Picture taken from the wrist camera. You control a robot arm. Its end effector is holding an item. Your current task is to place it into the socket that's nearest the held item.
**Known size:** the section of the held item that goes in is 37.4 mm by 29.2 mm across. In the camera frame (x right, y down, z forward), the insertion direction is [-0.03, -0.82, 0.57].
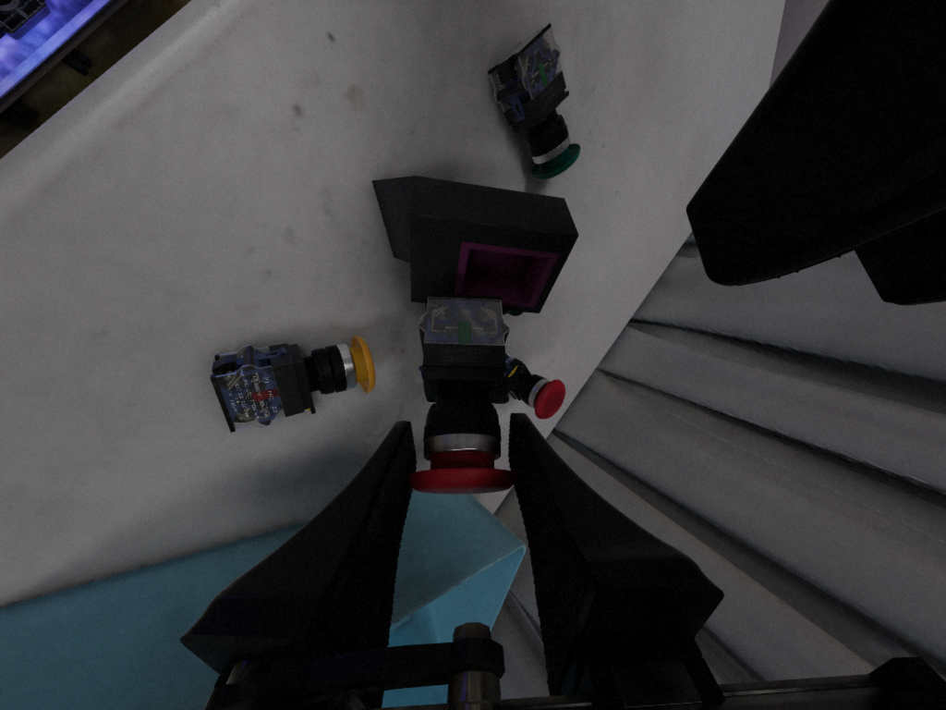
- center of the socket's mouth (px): (502, 278)
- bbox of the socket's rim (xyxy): [461, 248, 549, 303]
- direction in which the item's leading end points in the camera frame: [-0.01, -0.88, 0.47]
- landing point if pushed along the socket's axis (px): (462, 284)
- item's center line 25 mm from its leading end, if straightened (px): (464, 358)
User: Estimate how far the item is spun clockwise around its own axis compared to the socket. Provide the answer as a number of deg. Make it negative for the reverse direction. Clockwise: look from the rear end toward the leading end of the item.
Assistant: -5
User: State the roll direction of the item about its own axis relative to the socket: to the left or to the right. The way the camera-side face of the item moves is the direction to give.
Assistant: left
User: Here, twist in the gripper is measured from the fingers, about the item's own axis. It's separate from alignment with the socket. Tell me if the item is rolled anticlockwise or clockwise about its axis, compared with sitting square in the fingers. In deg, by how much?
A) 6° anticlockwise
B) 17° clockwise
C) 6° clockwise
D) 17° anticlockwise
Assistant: C
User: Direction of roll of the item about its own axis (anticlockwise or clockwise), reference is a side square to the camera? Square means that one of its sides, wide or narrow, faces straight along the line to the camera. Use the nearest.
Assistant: clockwise
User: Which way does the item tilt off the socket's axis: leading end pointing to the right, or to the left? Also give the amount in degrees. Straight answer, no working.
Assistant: 2° right
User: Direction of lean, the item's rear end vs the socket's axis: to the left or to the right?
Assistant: left
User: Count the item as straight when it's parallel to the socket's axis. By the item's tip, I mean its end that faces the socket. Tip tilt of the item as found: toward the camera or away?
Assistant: As found, the tip is tilted 6° toward the camera.
